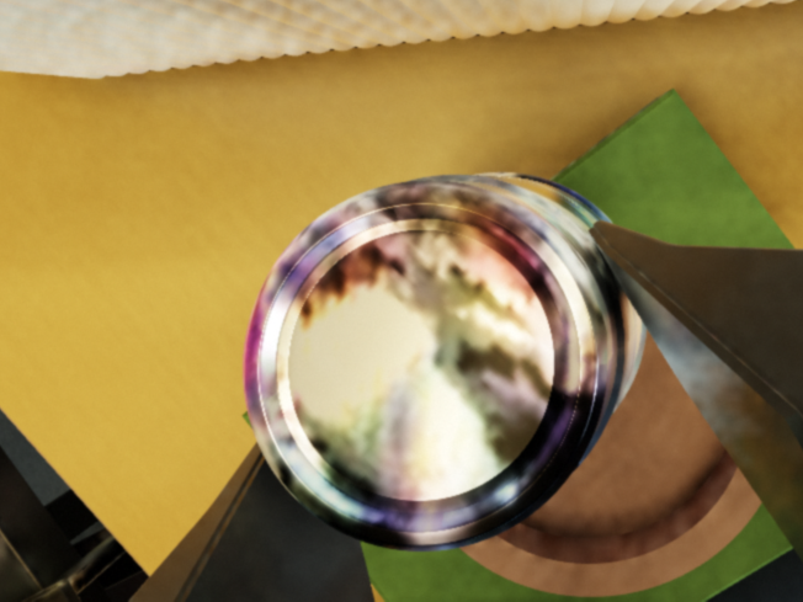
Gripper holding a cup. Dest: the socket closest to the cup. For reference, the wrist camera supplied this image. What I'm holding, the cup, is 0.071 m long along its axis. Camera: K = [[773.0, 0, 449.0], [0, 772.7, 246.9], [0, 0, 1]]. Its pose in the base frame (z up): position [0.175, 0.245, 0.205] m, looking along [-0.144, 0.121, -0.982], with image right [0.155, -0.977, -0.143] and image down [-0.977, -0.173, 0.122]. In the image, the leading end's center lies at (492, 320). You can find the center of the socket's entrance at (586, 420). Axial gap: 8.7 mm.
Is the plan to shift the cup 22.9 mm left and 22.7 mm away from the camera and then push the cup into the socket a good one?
Not yet. That move goes the wrong way. Swing the cup's back end 4 degrees right and 8 degrees away from the camera, pivoting on its leading end. Shift the cup 22.9 mm right and 22.7 mm away from the camera. Then slide it straight in.
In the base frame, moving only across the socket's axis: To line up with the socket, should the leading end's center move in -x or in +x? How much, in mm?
-x, 20.9 mm
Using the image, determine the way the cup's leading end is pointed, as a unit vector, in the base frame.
[-0.13, -0.09, -0.99]
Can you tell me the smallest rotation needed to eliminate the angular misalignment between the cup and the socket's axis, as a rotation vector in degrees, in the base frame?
[5, -7, 0]
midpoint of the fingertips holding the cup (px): (462, 343)
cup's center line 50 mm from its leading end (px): (443, 344)
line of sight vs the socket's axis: 19 degrees
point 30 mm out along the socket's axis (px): (590, 474)
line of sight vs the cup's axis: 10 degrees
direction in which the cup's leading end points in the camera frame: [0.21, 0.02, 0.98]
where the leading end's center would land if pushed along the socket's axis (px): (495, 312)
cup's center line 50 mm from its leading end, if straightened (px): (463, 390)
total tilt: 9 degrees
